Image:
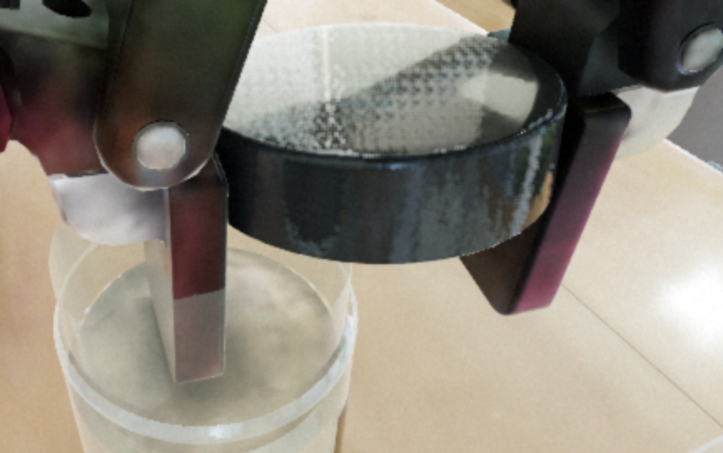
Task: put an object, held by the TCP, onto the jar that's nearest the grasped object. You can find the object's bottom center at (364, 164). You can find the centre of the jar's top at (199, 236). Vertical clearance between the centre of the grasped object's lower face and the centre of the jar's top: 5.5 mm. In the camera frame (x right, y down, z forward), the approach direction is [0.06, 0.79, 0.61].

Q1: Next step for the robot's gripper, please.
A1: Tilt the object's rear end 2.5° to the right and 9.6° toward the viewer, pivoting on its bottom. Shift the object 21 mm to the left and 9 mm toward the viewer. Then guide it straight on.
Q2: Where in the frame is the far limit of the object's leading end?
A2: (353, 97)
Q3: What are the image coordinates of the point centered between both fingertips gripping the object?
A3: (342, 304)
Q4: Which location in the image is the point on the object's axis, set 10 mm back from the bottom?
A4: (366, 94)
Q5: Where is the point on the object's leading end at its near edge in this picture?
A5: (382, 266)
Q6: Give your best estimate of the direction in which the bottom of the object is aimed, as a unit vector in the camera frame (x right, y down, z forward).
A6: [0.09, 0.88, 0.46]
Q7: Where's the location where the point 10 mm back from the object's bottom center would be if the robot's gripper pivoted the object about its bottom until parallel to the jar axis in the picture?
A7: (371, 100)
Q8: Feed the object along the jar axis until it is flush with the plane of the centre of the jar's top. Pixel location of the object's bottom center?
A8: (361, 196)
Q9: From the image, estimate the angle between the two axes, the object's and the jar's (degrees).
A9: 9.9°
